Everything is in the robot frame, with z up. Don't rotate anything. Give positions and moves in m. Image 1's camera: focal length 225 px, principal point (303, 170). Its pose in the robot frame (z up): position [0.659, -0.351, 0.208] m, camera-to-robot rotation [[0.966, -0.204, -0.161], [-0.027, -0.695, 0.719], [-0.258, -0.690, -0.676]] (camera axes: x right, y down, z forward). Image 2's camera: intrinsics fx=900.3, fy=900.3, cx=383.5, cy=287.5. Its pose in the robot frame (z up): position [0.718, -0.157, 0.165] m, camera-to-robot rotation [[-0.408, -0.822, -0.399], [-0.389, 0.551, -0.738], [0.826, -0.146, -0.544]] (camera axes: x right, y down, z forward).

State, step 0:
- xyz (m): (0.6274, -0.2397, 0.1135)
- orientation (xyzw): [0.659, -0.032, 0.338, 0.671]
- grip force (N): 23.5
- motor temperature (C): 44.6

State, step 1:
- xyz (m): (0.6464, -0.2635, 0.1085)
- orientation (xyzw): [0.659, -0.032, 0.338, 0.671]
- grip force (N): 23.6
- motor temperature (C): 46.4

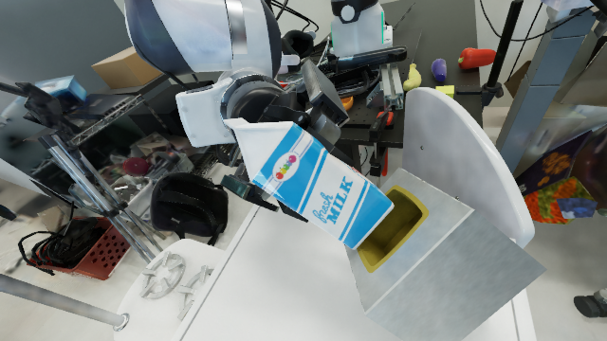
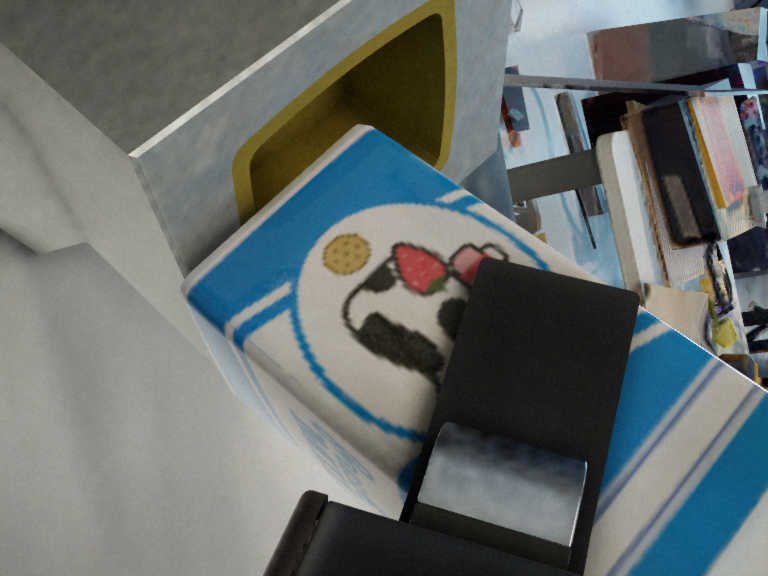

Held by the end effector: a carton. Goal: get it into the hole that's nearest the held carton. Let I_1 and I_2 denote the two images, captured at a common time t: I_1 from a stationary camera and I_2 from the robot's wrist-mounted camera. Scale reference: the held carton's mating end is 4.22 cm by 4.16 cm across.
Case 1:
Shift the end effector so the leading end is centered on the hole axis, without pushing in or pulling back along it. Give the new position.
(0.6533, -0.2775, 0.1211)

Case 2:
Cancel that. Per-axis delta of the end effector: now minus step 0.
(0.0190, -0.0238, -0.0050)

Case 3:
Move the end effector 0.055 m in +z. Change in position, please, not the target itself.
(0.0000, 0.0000, 0.0550)
